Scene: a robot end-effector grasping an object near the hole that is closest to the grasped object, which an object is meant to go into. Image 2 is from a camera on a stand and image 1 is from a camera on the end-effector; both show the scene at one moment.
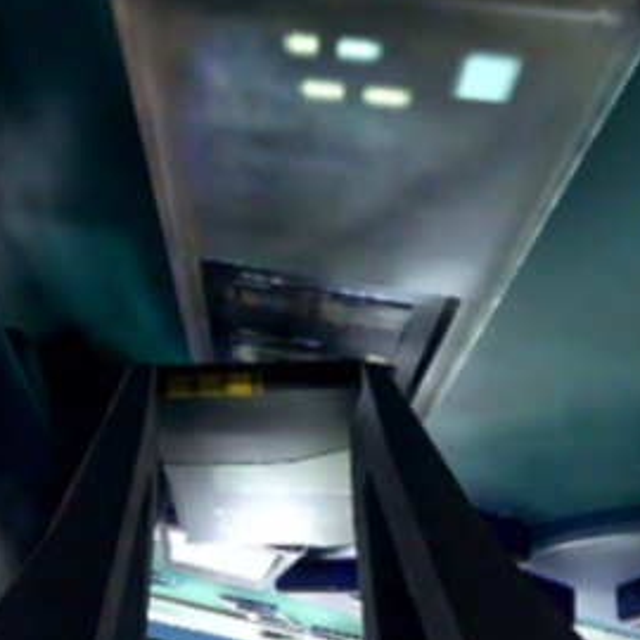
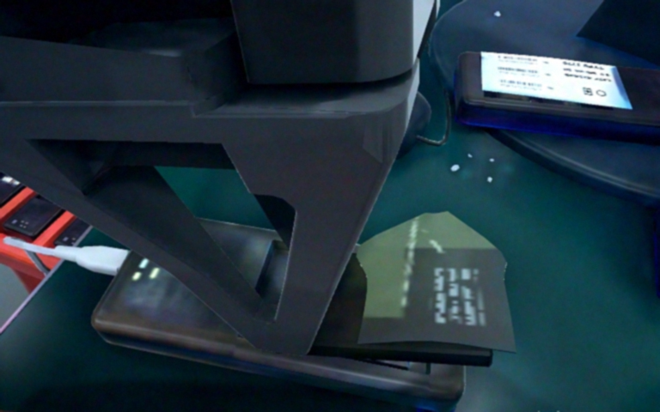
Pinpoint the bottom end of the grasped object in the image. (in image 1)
(258, 445)

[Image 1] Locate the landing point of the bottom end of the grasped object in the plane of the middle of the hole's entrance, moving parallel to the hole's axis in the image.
(270, 382)

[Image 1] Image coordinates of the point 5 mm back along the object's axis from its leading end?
(258, 470)

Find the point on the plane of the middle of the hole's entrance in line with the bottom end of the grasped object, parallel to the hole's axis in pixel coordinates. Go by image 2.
(378, 329)

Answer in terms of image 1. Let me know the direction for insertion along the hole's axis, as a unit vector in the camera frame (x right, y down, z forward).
[0.22, -0.87, 0.43]

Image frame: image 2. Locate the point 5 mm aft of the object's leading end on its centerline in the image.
(381, 295)

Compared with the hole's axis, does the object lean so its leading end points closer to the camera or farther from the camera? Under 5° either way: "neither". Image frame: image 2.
closer

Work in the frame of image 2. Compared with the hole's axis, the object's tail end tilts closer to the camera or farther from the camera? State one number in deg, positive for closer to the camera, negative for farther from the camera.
-12

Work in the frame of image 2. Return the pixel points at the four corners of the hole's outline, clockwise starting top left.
(272, 239), (435, 266), (430, 376), (236, 337)

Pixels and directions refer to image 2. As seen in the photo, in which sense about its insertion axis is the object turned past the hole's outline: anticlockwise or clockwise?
anticlockwise

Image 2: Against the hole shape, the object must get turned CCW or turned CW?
CW

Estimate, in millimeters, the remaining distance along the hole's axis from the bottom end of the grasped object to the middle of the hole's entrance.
12.7 mm

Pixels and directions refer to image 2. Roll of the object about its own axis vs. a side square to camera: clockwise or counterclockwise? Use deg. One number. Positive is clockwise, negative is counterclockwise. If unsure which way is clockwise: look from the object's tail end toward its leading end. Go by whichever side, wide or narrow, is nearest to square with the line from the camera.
9

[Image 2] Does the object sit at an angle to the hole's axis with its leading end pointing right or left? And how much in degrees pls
right, 11°

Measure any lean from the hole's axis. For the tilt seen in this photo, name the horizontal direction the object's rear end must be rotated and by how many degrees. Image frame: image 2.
Right, 11°

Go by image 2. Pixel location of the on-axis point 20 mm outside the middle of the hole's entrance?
(345, 263)

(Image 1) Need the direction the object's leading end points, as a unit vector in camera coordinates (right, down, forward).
[0.02, -0.78, 0.63]

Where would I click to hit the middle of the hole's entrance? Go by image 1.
(314, 362)

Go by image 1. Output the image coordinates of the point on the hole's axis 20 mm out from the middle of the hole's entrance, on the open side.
(295, 474)

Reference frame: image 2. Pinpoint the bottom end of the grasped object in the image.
(382, 308)

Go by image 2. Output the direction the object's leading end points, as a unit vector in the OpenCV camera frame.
[0.14, 0.82, 0.56]

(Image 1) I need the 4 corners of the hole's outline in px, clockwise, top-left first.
(196, 257), (464, 297), (396, 435), (220, 403)

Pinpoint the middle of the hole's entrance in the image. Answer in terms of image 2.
(342, 299)

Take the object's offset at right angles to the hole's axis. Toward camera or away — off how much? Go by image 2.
8.0 mm toward the camera.

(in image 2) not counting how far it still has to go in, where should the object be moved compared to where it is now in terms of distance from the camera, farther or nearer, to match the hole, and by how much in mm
farther, 8.0 mm

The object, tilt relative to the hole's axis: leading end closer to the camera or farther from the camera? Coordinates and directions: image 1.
farther

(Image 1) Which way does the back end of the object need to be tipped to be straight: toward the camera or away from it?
The back end needs to be tipped away from the camera.
